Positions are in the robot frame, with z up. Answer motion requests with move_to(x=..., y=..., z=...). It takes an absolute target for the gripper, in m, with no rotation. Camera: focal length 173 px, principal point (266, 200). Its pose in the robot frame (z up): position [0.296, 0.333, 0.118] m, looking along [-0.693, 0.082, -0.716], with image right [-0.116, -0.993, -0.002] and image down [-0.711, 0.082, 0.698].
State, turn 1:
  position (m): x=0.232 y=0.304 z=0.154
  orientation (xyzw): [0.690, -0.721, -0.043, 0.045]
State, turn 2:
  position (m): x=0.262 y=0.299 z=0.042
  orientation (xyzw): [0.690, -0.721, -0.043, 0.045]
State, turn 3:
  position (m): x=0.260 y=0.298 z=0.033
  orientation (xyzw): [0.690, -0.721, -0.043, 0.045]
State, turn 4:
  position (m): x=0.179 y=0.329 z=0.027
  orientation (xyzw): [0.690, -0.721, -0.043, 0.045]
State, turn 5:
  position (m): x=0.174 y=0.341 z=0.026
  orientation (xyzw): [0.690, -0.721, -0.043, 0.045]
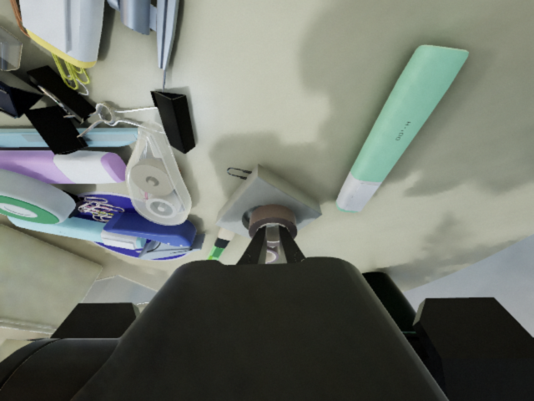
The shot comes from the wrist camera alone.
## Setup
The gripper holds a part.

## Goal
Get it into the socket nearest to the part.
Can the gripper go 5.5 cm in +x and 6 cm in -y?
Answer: move_to(x=0.229, y=0.281, z=0.026)

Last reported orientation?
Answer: [0.690, -0.721, -0.043, 0.045]

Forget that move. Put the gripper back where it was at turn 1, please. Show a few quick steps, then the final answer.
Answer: Now at x=0.174 y=0.341 z=0.026
Move by x=0.058 y=-0.037 z=0.128
x: 0.174 + 0.058 = 0.232
y: 0.341 - 0.037 = 0.304
z: 0.026 + 0.128 = 0.154
Final answer: move_to(x=0.232, y=0.304, z=0.154)
